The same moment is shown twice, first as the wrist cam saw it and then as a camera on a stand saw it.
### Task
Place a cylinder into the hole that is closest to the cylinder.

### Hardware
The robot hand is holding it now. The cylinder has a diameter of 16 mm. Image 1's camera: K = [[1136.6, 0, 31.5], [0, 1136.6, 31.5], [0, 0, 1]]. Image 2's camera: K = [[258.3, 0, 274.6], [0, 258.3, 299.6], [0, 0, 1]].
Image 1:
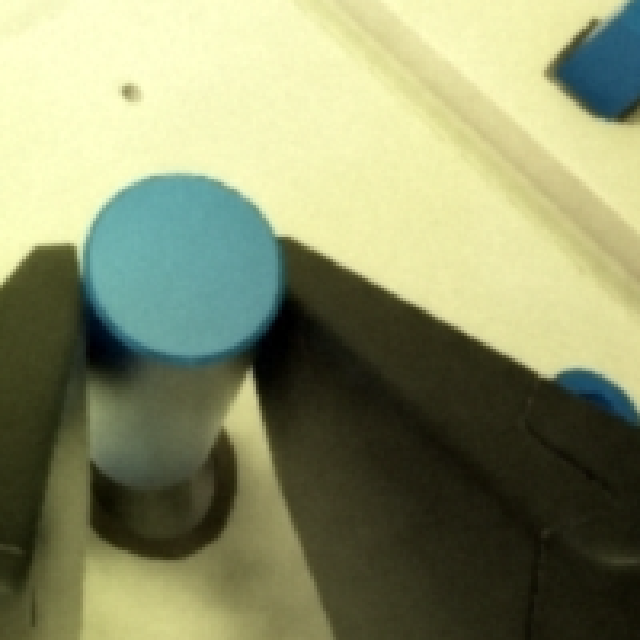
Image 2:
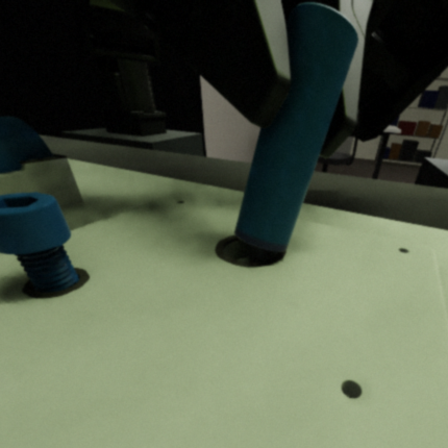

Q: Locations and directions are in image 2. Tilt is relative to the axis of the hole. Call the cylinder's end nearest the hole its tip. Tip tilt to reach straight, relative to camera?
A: 12° away from the camera.
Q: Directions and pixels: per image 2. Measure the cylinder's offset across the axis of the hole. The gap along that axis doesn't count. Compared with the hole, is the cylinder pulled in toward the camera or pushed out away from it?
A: Pulled in
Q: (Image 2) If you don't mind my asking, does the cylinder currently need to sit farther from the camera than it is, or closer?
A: farther
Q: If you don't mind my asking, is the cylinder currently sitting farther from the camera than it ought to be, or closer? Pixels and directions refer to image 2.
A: closer
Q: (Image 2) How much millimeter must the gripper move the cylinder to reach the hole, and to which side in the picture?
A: 2.9 mm to the left
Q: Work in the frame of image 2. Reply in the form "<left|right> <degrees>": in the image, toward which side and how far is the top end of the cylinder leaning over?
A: right 15
